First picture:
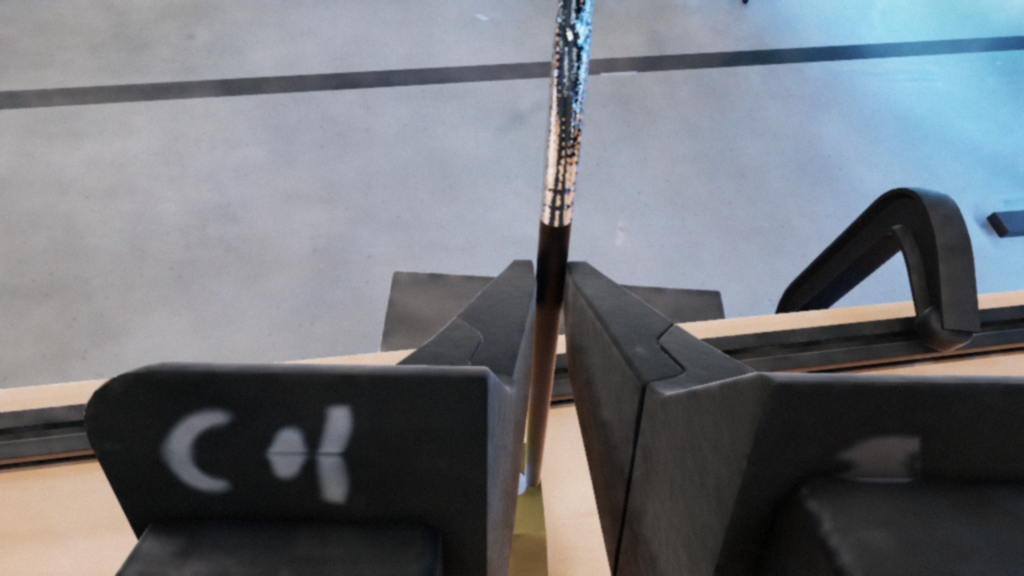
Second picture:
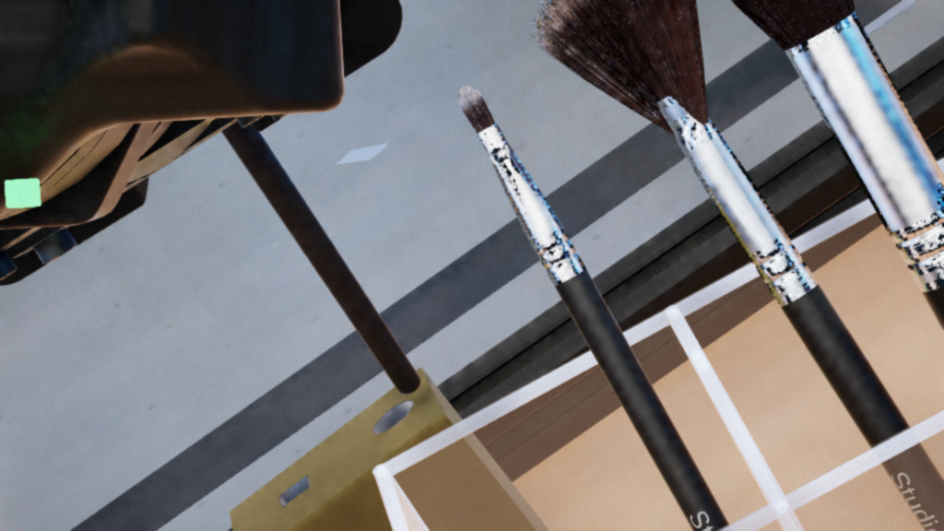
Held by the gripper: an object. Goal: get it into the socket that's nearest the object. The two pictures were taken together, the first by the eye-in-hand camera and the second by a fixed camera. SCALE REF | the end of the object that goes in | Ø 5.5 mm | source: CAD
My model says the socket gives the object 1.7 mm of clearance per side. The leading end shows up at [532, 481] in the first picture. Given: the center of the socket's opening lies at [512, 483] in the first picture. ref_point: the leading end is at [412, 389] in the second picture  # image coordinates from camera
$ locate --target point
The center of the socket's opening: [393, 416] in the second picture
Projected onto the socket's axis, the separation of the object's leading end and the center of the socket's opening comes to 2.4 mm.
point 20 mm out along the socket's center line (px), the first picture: [508, 450]
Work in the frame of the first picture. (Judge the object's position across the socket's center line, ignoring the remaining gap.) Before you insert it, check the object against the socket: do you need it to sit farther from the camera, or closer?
Farther
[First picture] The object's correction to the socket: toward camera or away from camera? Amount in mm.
Away from camera, 1.4 mm.
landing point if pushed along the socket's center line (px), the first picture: [532, 485]
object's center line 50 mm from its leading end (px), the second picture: [270, 176]
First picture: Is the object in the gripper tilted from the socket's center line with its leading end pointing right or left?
left
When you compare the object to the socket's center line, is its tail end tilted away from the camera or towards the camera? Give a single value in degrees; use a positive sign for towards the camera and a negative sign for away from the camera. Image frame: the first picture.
2
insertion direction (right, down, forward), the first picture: [0.06, 0.73, 0.68]
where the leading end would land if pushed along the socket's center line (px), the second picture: [420, 399]
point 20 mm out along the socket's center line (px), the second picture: [330, 337]
